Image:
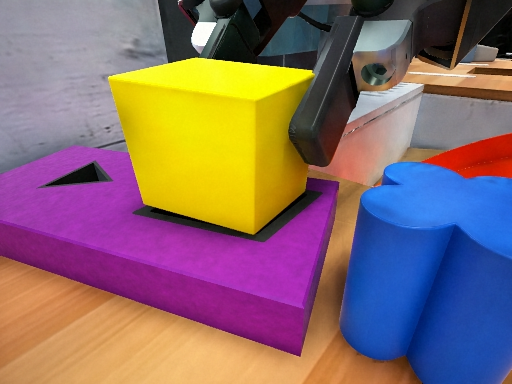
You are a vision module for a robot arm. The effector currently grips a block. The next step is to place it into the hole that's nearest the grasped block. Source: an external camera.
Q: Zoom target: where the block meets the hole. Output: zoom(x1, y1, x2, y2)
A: zoom(100, 20, 410, 330)
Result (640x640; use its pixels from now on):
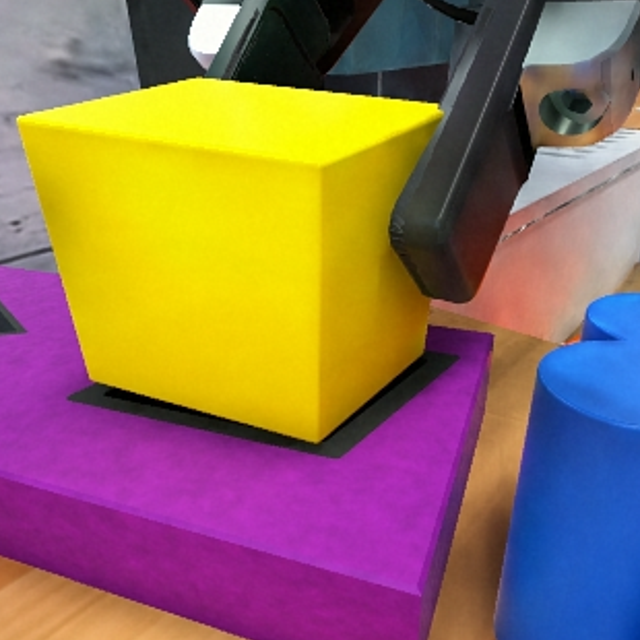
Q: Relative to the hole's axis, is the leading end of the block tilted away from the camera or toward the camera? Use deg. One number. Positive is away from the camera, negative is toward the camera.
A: +7.5
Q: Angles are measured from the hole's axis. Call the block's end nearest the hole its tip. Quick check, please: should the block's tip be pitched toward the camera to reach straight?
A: Yes
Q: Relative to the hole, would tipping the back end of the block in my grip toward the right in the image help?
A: No
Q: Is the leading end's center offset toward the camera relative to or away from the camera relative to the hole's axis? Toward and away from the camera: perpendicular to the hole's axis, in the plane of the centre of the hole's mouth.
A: Toward
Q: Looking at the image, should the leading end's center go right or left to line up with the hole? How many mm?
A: Right, 1 mm
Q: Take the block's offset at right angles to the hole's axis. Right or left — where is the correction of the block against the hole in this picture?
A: Right
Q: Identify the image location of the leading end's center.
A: (262,366)
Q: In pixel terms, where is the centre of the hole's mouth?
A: (271,376)
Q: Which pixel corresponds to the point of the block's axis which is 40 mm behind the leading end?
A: (249,114)
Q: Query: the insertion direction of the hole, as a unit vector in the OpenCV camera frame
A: [0.03, 0.87, 0.49]
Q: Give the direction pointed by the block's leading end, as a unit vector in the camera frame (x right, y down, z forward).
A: [-0.02, 0.80, 0.60]
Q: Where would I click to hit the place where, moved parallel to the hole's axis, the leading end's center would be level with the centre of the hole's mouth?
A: (264,388)
